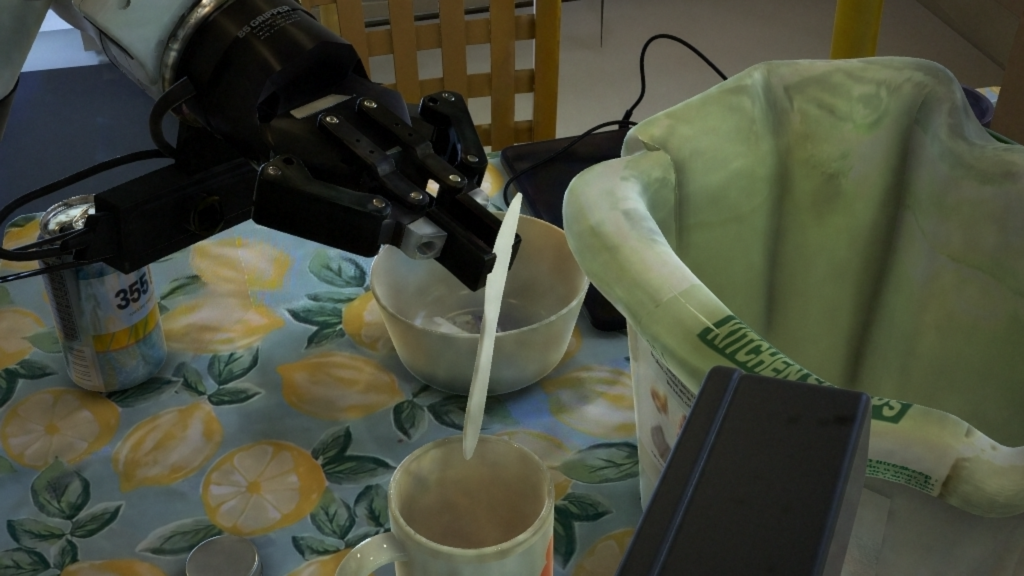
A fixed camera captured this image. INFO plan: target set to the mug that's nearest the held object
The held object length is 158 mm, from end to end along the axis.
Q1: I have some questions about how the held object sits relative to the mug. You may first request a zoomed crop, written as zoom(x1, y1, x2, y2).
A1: zoom(290, 276, 590, 576)
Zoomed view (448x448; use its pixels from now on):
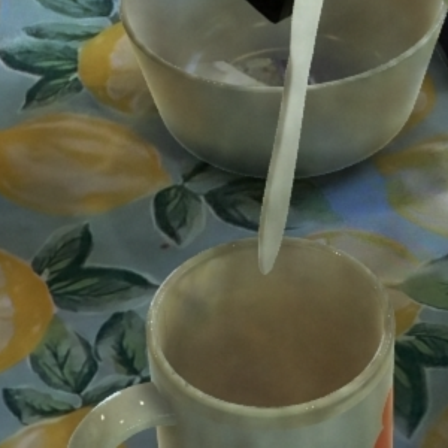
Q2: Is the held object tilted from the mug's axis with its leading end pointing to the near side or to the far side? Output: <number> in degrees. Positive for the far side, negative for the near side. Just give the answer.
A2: 1
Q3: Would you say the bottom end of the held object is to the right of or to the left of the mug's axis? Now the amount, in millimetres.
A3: 1.1 mm left
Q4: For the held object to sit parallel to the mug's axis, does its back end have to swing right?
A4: no
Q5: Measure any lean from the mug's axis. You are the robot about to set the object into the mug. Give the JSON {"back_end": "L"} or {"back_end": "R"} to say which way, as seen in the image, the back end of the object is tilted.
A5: {"back_end": "R"}
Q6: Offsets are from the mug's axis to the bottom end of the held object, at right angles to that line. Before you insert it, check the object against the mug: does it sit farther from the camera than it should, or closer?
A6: Farther
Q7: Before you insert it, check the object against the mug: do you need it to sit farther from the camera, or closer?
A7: Closer
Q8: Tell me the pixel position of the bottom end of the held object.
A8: (265, 273)
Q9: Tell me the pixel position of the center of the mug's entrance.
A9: (270, 321)
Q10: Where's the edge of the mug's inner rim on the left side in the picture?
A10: (155, 327)
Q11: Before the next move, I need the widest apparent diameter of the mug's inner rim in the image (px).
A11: 226
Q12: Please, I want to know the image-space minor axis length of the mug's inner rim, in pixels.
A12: 162
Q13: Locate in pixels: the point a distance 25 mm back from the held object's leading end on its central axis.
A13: (274, 218)
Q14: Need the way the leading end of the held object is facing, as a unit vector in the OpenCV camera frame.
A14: [-0.14, 0.79, 0.59]
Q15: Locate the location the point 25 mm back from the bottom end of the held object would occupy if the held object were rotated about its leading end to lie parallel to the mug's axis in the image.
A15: (262, 217)
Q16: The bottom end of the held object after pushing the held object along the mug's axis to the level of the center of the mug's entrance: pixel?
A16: (266, 294)
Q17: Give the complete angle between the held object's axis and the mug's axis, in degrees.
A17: 9
